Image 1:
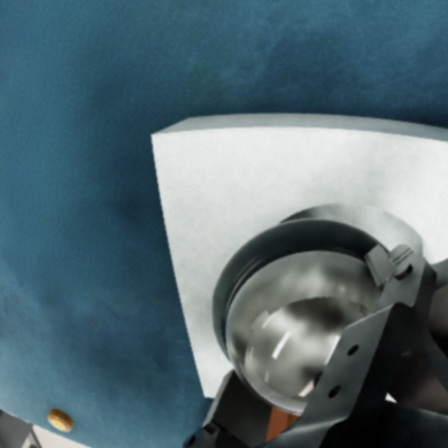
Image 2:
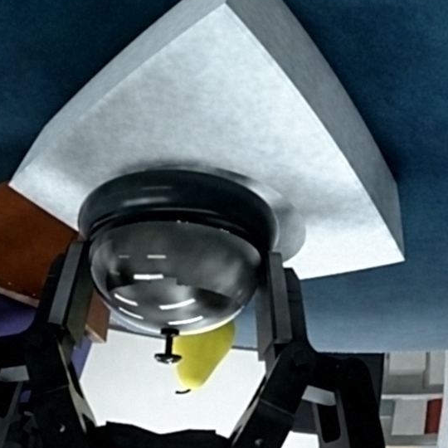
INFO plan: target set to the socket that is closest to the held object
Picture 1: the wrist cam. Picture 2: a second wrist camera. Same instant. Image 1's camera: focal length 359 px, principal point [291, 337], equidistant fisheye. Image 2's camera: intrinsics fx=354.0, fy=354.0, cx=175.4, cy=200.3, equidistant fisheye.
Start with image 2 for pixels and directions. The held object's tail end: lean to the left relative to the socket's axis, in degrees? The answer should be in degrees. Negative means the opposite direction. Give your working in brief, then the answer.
Leading end at [177, 232]
50 mm back along its center line: [167, 354]
If it were straight, that would be at [142, 350]
The difference has a component of 25.8 px to the right
At about 2.83 px/mm, that's 25.8 / 2.83 = 9.1 mm
Its tail end leans asin(9.1 / 50) = 10° that way, so its leading end points to the left
=> -10

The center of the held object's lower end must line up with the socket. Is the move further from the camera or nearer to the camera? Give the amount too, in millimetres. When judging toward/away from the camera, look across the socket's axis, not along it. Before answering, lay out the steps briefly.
Image 2: leading end at [177, 232], socket at [208, 228]
Image 1: leading end at [311, 314], socket at [342, 297]
Let g be the gap along the axis, d the offset away from image 2's camera, and s the offset to the right in image 2
s ≈ -12.2 mm
In image 2 it looks 4.4 mm out along the axis: 0.87 g + 0.49 d + 0.02 s = 4.4
In image 1 it looks -12.9 mm across the axis (right is positive): 0.53 d + 0.85 s = -12.9
Solving: g = 8.0 mm, d = -4.8 mm
=> 4.8 mm further

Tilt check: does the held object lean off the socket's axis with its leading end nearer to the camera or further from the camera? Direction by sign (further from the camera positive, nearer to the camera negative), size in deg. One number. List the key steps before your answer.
If it were straight, the held object would be seen about 62° from end-on
It's seen about 61° from end-on
Its tail end leans 62 - 61 = 1° nearer to the camera, so its leading end points further from the camera
=> 1
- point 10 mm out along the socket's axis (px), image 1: [342, 311]
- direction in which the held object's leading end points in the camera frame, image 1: [-0.04, -0.56, 0.83]
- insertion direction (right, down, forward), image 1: [0.08, -0.67, 0.74]
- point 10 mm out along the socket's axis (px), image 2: [203, 248]
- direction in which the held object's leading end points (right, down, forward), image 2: [0.07, -0.82, 0.57]
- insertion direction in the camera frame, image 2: [0.25, -0.81, 0.53]
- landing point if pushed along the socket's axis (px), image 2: [182, 216]
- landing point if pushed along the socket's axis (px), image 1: [312, 303]
